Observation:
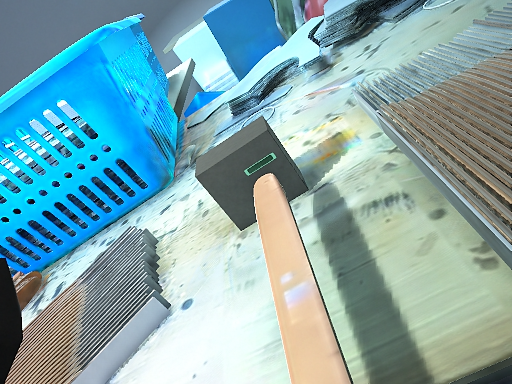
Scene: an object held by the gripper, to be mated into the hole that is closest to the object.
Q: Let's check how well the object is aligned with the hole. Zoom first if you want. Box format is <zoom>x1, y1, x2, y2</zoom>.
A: <zoom>200, 120, 310, 230</zoom>
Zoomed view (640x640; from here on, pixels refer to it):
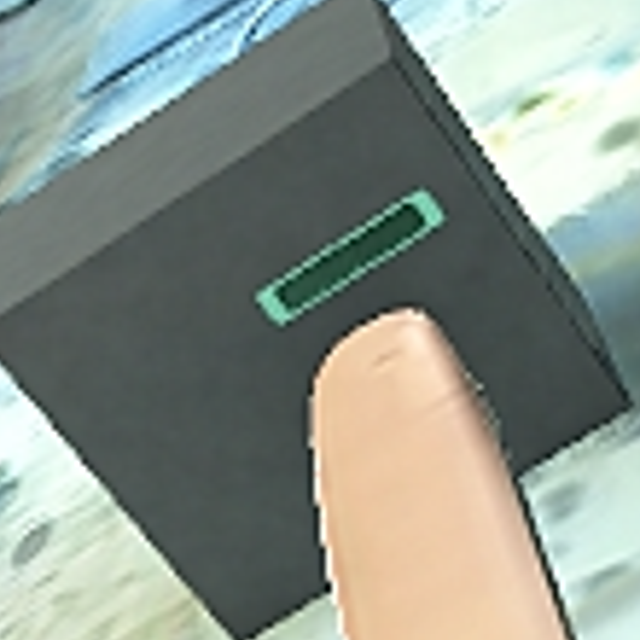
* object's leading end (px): [371, 335]
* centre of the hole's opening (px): [350, 257]
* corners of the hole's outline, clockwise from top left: [270, 289], [411, 199], [430, 225], [290, 315]
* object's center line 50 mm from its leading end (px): [441, 579]
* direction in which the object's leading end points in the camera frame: [-0.12, -0.51, 0.85]
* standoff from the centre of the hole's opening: 17 mm
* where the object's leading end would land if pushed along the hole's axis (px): [355, 274]

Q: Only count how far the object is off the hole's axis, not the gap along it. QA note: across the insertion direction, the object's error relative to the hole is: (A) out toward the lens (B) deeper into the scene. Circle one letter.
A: B

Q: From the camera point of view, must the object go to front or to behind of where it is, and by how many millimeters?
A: To front, 2 mm

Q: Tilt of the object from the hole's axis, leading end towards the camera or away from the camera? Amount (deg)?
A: towards, 2.7 degrees

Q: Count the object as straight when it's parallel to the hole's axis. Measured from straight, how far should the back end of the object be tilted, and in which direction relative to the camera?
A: 2.7°, toward the camera
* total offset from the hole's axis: 2 mm
